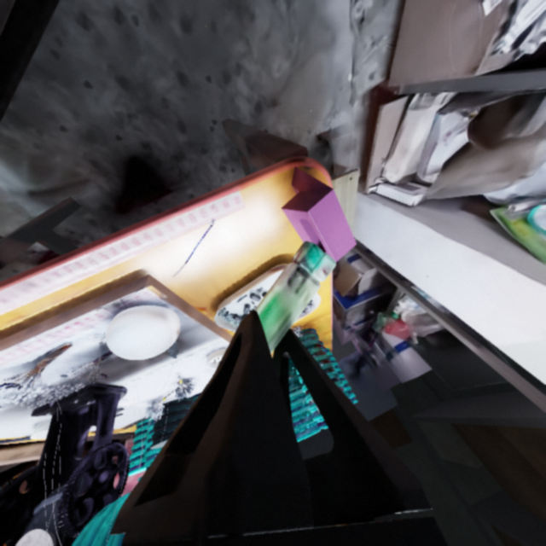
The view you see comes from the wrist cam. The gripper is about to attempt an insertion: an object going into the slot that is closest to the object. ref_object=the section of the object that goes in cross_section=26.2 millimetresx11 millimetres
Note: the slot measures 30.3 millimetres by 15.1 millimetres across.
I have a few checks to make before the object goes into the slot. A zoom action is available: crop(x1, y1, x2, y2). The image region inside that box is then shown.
crop(180, 160, 380, 360)
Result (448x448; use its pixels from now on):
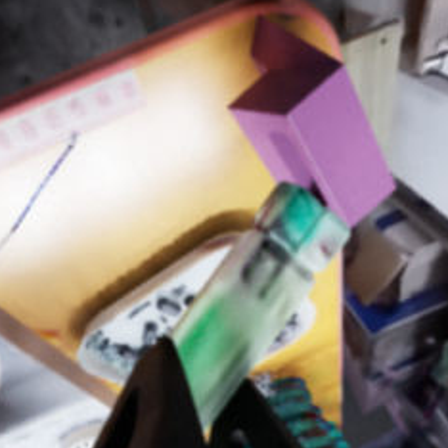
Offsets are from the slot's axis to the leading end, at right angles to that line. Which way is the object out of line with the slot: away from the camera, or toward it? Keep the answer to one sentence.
It is out of line toward the camera.
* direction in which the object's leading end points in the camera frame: [0.58, -0.81, -0.06]
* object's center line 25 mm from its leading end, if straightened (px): (255, 260)
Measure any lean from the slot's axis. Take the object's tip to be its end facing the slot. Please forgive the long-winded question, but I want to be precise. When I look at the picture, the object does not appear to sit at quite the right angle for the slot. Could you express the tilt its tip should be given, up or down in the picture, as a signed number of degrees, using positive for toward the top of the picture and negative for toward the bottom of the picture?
-13°
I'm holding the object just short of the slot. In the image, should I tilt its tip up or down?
Down
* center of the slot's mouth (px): (298, 170)
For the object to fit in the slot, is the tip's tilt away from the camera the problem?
No
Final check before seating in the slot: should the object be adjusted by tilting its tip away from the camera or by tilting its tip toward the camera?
It should be adjusted by tilting its tip 4° away from the camera.
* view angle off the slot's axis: 72 deg
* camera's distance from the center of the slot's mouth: 12.5 cm
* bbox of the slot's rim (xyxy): [264, 129, 331, 210]
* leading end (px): (321, 203)
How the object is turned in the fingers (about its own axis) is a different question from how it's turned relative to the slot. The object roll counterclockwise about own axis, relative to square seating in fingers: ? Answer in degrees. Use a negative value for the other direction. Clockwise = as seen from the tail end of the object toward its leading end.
-7
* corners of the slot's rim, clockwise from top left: (264, 129), (289, 135), (331, 210), (305, 198)
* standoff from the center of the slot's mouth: 6 mm
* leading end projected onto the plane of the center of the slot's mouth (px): (335, 190)
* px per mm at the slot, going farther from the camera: 1.0
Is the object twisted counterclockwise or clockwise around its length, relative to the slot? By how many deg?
2 deg counterclockwise
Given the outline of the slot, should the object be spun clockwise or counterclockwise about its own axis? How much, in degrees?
2 deg clockwise
